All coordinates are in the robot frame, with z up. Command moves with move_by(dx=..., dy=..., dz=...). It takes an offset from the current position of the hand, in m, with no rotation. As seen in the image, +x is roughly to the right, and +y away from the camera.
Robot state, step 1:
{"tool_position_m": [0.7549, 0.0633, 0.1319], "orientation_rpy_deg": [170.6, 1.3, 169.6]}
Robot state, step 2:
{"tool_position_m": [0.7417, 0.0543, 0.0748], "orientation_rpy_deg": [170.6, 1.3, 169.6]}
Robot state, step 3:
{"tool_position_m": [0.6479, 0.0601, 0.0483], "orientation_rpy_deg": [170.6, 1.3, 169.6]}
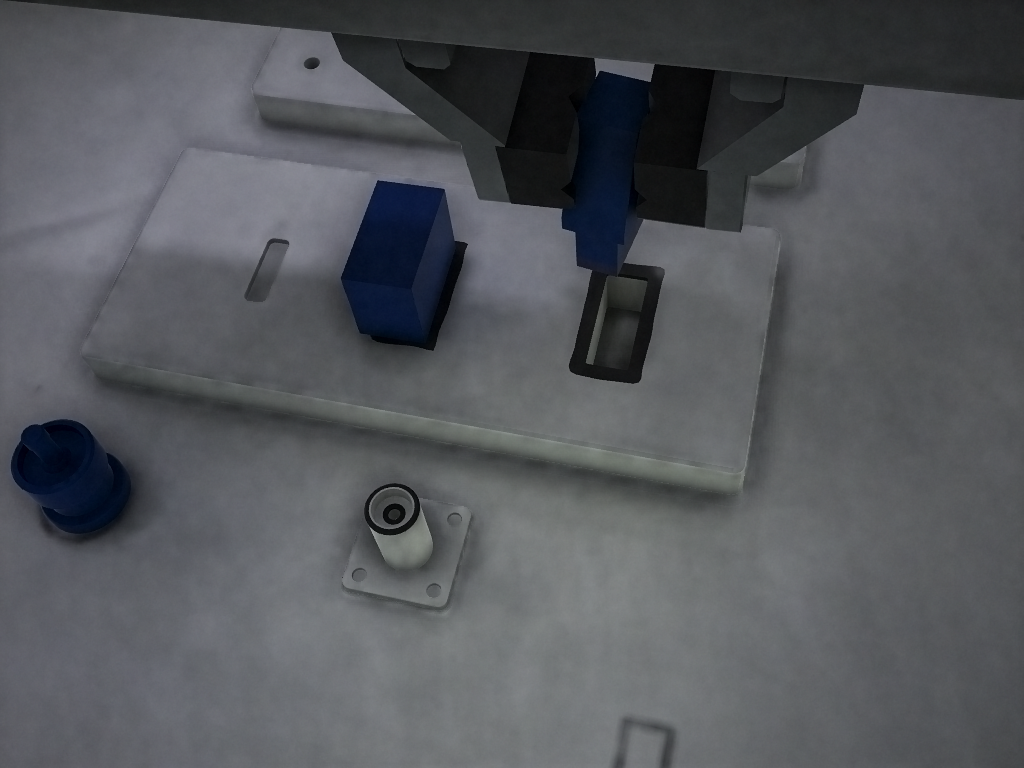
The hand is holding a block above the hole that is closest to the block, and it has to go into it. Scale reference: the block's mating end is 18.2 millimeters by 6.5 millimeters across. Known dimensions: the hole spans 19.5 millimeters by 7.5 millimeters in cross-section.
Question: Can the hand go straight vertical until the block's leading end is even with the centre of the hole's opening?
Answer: move_by(dx=0.0000, dy=0.0000, dz=-0.0226)
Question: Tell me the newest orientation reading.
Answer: [170.6, 1.3, 169.6]
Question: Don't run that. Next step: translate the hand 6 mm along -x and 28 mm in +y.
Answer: move_by(dx=-0.0060, dy=0.0280, dz=0.0000)
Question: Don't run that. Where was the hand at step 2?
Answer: [0.7417, 0.0543, 0.0748]
